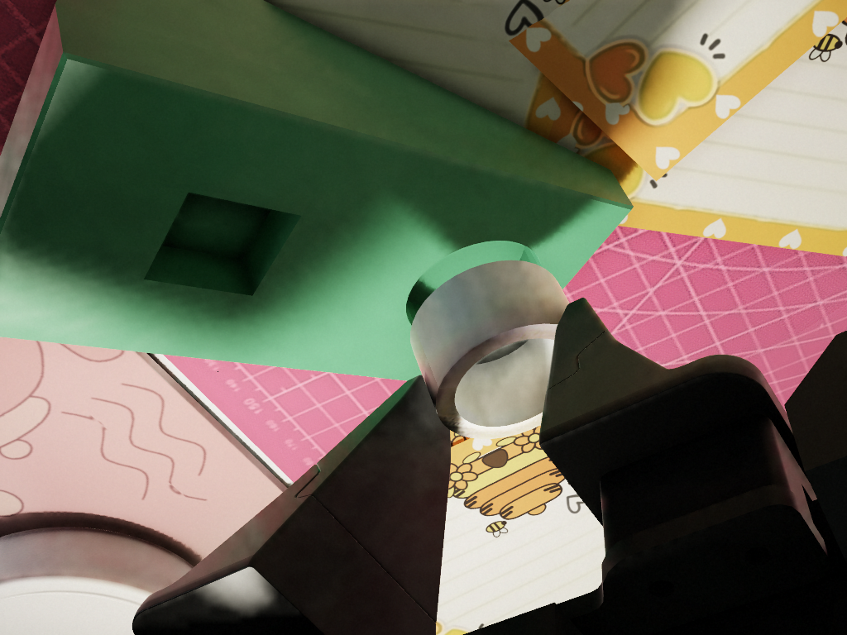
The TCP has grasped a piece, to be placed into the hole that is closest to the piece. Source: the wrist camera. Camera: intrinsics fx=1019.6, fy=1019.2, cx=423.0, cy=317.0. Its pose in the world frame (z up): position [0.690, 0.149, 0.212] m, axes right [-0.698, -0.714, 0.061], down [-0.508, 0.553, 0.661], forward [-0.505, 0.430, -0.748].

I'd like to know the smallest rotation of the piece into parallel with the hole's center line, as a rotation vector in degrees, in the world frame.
[-2, -5, -1]

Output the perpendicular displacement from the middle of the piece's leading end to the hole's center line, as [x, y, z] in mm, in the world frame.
[-16.9, 8.1, -4.7]

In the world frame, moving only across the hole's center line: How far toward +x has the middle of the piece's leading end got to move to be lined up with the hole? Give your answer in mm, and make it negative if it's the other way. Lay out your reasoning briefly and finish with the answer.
Move to the right ≈ 0.2 mm, along [-0.39, -0.90, -0.18]
Move further from the camera ≈ 19.3 mm, along [-0.87, 0.43, -0.24]
x: 0.2 × -0.39 + 19.3 × -0.87 = -16.9 mm
Answer: -16.9

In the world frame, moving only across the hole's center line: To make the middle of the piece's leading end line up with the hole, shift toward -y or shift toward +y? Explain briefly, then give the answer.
Move to the right ≈ 0.2 mm, along [-0.39, -0.90, -0.18]
Move further from the camera ≈ 19.3 mm, along [-0.87, 0.43, -0.24]
y: 0.2 × -0.9 + 19.3 × 0.43 = 8.1 mm
Answer: +y

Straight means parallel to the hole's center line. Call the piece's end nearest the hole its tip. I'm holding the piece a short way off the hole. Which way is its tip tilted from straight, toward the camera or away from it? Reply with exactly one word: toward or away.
away

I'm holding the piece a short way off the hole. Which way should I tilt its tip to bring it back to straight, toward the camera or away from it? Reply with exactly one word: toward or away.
toward

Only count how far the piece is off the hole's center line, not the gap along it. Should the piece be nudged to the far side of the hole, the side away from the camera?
Yes
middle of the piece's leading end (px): [487, 320]
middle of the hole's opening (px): [474, 292]
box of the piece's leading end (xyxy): [410, 260, 561, 375]
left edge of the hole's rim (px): [409, 322]
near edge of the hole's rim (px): [455, 251]
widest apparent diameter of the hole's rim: 144 px
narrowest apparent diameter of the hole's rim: 85 px
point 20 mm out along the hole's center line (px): [503, 355]
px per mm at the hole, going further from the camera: 2.4
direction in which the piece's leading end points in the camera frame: [-0.28, -0.69, 0.66]

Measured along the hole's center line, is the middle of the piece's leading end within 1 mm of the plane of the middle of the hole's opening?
no
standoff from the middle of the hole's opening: 22.6 mm
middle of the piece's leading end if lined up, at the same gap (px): [507, 363]
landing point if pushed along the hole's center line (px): [453, 247]
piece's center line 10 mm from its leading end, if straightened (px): [503, 356]
